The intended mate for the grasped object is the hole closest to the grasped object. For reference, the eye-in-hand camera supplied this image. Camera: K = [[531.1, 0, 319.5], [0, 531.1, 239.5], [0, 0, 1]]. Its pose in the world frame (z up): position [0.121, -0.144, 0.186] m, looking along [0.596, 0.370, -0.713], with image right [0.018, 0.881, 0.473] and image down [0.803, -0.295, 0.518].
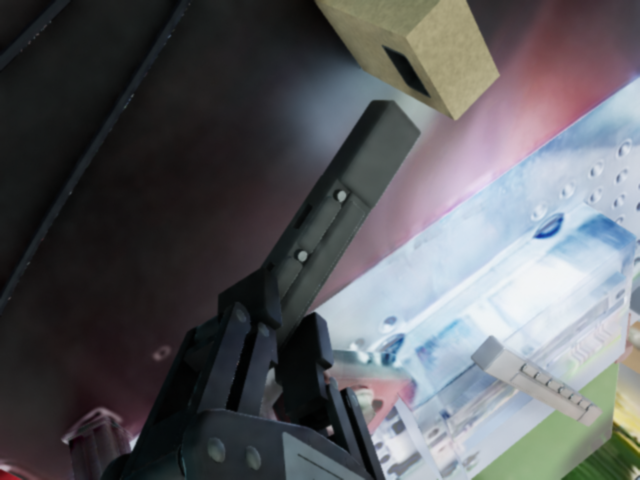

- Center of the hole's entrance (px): (406, 71)
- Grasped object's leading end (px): (397, 115)
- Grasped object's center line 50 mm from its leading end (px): (319, 235)
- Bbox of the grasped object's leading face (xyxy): [371, 98, 423, 132]
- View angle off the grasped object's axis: 66 deg
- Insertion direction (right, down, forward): [0.69, -0.72, -0.06]
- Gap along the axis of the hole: 11.4 mm
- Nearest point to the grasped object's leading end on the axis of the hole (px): (382, 96)
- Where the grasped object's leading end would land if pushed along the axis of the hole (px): (421, 91)

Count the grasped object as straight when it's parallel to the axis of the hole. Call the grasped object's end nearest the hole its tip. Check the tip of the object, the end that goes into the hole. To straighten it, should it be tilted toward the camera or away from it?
Toward the camera

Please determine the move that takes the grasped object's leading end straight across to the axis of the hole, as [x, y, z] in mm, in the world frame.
[-7.0, -5.3, -2.1]

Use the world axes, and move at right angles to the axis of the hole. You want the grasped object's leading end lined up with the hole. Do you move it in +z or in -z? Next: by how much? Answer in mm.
-z, 2.1 mm

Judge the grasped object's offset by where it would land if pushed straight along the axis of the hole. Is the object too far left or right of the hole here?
right

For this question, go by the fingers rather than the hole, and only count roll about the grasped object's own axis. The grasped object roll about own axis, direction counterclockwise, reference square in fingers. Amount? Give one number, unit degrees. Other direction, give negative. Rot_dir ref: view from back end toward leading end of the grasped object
+3

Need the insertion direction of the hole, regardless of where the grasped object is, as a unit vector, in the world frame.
[-0.60, 0.80, 0.00]

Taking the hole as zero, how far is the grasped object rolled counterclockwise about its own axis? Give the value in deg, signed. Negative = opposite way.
+10

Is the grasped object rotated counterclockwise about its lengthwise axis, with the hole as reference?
Yes

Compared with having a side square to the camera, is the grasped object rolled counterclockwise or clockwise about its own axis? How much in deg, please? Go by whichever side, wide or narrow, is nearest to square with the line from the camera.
Clockwise, 34 deg

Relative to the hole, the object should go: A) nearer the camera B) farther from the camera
A

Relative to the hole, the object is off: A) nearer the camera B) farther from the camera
B

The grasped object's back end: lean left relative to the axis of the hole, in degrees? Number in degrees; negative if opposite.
-10

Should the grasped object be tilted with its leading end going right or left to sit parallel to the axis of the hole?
Right
